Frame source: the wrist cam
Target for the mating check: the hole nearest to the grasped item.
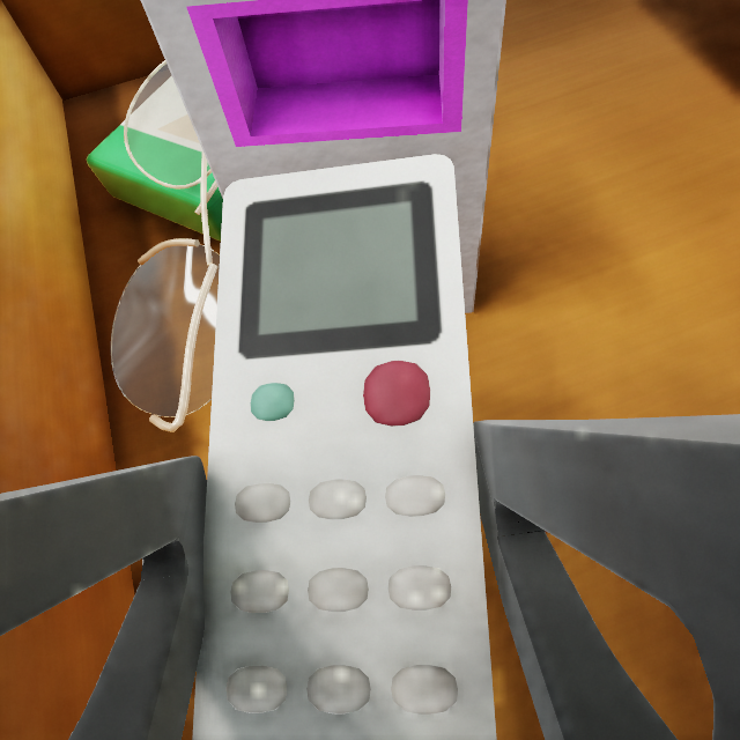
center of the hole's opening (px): (337, 75)
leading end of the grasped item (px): (348, 206)
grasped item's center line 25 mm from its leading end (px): (350, 328)
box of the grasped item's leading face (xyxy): [226, 152, 455, 248]
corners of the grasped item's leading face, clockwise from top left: (226, 181), (450, 152), (455, 227), (269, 248)
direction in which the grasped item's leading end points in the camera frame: [-0.02, -0.95, 0.33]
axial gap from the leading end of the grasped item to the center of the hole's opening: 32.8 mm
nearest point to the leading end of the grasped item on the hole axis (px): (331, 190)
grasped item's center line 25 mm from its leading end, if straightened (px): (345, 316)
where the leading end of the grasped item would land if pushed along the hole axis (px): (352, 92)

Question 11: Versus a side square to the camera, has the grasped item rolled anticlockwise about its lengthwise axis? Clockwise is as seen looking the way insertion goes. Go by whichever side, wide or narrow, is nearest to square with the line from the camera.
yes

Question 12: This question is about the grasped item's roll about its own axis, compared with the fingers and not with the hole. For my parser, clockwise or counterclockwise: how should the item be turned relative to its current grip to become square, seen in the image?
clockwise

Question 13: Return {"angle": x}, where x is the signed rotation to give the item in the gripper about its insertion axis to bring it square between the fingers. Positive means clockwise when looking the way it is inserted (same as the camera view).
{"angle": 6}

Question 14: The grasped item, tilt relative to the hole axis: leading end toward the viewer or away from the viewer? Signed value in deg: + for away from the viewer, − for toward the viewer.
-9

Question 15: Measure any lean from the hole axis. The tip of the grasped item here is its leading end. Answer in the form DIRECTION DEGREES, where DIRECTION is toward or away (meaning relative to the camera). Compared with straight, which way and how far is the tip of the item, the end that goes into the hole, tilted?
toward 9

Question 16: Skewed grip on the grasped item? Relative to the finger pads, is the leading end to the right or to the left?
right

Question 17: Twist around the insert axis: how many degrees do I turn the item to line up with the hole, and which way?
5°, clockwise

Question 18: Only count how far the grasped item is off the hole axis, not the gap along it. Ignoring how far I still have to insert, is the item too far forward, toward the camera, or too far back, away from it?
It's too far back.

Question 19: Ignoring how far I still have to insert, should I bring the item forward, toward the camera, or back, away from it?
I should bring it forward.
